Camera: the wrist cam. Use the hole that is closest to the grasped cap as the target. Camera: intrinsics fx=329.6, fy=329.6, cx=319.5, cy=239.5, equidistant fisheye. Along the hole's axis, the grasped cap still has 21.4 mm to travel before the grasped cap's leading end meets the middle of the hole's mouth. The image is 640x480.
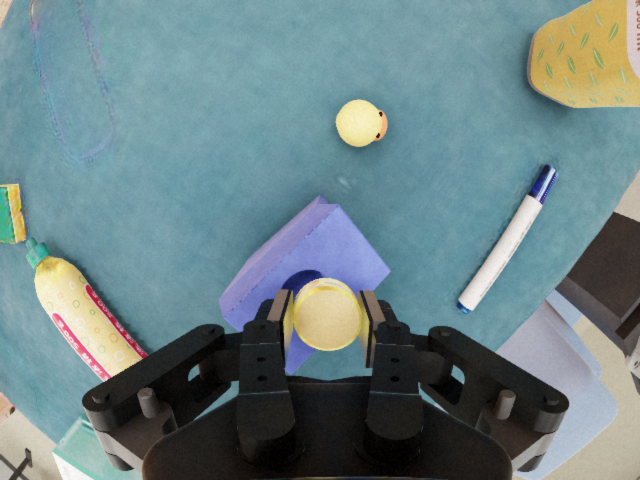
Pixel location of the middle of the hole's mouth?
(307, 298)
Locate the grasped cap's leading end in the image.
(325, 309)
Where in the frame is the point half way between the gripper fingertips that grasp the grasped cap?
(325, 313)
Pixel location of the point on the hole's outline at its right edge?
(335, 295)
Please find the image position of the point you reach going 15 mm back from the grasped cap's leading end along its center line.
(326, 316)
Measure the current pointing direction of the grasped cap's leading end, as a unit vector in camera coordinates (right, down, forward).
[0.00, -0.01, 1.00]
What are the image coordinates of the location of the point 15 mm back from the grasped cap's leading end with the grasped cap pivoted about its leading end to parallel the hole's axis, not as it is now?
(337, 318)
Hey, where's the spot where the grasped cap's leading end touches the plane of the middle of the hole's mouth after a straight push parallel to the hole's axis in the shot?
(311, 298)
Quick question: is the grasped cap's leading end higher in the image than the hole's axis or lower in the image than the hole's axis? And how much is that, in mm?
0 mm
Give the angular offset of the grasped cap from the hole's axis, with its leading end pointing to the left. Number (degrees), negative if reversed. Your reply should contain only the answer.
-21
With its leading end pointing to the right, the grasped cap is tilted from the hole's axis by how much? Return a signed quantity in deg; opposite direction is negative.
21
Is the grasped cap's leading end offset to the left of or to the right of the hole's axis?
Right
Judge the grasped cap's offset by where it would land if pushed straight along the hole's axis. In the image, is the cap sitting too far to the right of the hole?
Yes
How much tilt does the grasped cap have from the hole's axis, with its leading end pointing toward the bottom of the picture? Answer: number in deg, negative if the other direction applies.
6
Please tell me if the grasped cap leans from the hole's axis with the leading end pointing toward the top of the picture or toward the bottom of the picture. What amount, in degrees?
6 degrees down
